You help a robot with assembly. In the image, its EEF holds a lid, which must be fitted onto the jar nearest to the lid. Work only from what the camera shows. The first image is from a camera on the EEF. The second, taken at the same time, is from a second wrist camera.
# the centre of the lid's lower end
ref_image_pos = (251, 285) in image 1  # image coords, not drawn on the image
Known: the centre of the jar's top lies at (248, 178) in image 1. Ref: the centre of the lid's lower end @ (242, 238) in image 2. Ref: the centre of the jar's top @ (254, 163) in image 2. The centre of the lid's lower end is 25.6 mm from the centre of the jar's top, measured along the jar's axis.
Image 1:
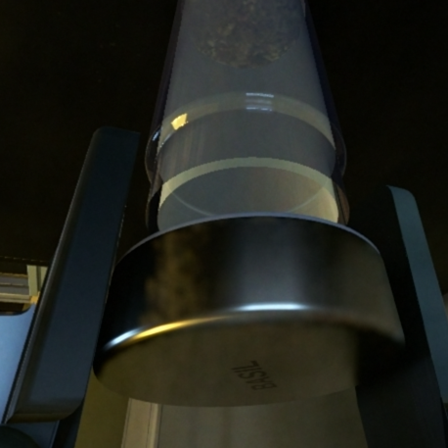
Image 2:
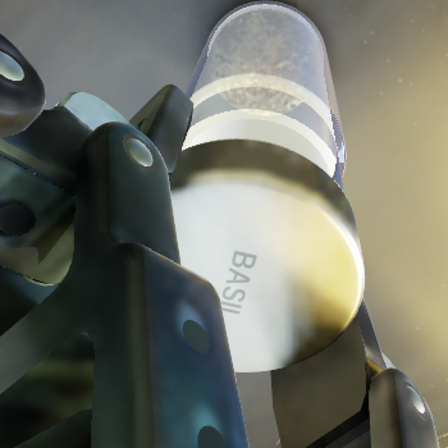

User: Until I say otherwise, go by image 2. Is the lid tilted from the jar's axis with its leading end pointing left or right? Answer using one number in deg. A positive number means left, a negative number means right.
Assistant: 0
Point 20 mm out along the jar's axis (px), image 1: (250, 262)
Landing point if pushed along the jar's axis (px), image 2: (250, 171)
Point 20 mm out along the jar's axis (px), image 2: (249, 213)
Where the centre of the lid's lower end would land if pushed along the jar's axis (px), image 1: (248, 171)

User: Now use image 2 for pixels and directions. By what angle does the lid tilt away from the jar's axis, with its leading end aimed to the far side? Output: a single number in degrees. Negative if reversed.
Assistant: 1

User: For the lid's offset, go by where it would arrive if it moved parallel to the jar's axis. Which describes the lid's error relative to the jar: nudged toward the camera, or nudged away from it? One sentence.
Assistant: It's nudged away from the camera.

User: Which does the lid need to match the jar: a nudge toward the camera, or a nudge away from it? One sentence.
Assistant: It needs a nudge toward the camera.
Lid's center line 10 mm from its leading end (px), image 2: (237, 272)

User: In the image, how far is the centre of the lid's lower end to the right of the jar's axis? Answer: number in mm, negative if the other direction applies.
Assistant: -0.8
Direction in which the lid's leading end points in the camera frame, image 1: [-0.08, -0.74, 0.67]
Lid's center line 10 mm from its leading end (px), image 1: (253, 348)

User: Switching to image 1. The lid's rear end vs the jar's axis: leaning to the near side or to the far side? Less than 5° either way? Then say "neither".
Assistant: neither
